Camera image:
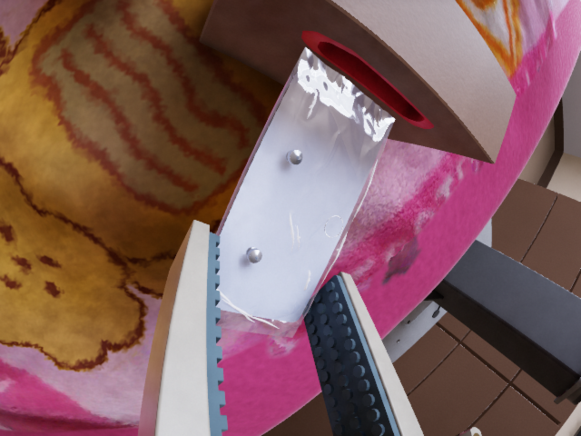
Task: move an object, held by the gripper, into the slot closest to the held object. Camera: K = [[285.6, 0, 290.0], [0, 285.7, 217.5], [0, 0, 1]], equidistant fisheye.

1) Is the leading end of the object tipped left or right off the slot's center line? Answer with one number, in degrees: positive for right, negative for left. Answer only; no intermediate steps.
-1
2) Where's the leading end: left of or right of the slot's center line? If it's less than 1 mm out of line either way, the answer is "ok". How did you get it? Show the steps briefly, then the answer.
Leading end at [355, 85], slot at [377, 85]
Gap along the axis ≈ 1.2 mm
Pushed straight in, it lands at [357, 81]
Its miss has a component of 19.6 px left
Scale that way ≈ 3.53 px/mm
Offset = 19.6 / 3.53 = 5.6 mm
So: left
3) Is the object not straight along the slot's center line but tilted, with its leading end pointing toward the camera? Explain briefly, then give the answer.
Leading end at [355, 85]
50 mm back along its center line: [282, 242]
If it were straight, that would be at [282, 238]
The difference has a component of 4.5 px toward the camera
At about 0.88 px/mm, that's 4.5 / 0.88 = 5.1 mm
Its tail end leans asin(5.1 / 50) = 6° that way, so its leading end points away from the camera
So: no
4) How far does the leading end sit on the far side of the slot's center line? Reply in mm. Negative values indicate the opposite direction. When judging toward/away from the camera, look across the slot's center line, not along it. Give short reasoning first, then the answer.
Leading end at [355, 85], slot at [377, 85]
Gap along the axis ≈ 1.2 mm
Pushed straight in, it lands at [357, 81]
Its miss has a component of 5.4 px away from the camera
Scale that way ≈ 1.22 px/mm
Offset = 5.4 / 1.22 = 4.4 mm
So: 4.4
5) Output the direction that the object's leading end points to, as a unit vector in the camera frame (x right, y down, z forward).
[0.42, -0.90, -0.07]
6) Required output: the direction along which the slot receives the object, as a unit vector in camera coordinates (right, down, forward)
[0.42, -0.89, -0.17]
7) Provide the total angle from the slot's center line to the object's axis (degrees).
6°
